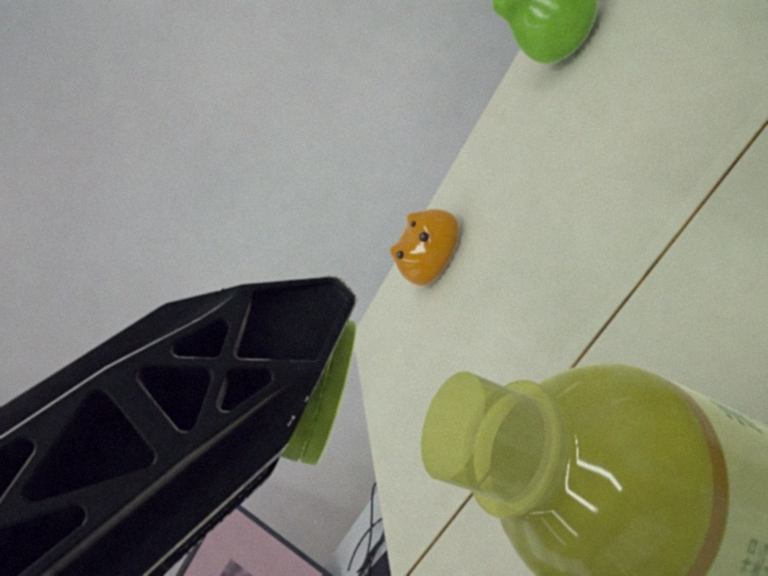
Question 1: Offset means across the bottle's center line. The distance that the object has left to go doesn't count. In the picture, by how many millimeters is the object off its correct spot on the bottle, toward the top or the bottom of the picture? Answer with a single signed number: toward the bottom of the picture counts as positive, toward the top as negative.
+1.7 mm
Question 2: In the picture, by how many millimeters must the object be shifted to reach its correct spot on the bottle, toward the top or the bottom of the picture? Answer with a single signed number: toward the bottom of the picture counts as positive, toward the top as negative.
-1.7 mm
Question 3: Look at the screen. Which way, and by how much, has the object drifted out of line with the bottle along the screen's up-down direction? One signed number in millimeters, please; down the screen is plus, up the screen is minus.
+1.7 mm
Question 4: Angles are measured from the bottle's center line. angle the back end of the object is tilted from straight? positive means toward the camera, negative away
-12°
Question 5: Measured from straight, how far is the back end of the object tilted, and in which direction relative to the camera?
12°, away from the camera
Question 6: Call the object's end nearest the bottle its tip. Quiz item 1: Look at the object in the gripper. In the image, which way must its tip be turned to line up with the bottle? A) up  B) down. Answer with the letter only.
B
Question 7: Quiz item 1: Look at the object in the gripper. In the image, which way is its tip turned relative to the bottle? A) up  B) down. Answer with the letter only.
A
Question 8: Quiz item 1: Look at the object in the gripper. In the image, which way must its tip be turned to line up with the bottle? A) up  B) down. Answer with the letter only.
B
